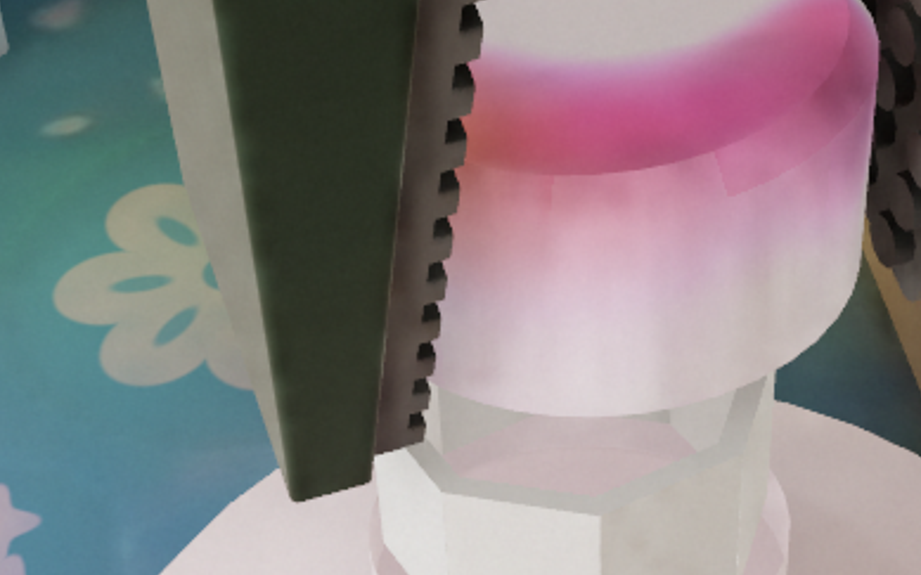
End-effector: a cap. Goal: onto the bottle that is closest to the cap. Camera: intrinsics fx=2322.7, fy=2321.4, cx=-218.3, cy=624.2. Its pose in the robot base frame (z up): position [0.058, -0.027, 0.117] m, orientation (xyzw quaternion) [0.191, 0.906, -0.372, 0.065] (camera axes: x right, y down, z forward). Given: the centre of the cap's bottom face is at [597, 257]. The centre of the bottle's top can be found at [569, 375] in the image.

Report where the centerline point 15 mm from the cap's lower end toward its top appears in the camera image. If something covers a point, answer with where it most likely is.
[596, 44]
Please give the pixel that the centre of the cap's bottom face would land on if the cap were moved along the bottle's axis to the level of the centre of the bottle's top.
[598, 305]
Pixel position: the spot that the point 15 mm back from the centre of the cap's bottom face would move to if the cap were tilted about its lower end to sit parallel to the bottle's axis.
[595, 44]
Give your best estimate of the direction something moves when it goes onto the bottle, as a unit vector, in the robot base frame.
[0.00, 0.00, -1.00]
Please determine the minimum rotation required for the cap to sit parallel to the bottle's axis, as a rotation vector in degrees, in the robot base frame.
[0, 0, 0]
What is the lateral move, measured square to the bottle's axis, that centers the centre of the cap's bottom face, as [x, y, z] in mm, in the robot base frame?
[4.4, 4.2, 0.0]
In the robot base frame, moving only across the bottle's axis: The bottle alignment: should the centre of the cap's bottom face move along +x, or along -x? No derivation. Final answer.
+x
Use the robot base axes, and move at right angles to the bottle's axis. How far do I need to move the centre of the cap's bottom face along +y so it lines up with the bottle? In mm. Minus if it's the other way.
+4
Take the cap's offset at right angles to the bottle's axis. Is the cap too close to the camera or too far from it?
Too far
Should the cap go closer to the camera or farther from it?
Closer
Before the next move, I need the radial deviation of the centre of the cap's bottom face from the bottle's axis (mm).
6 mm
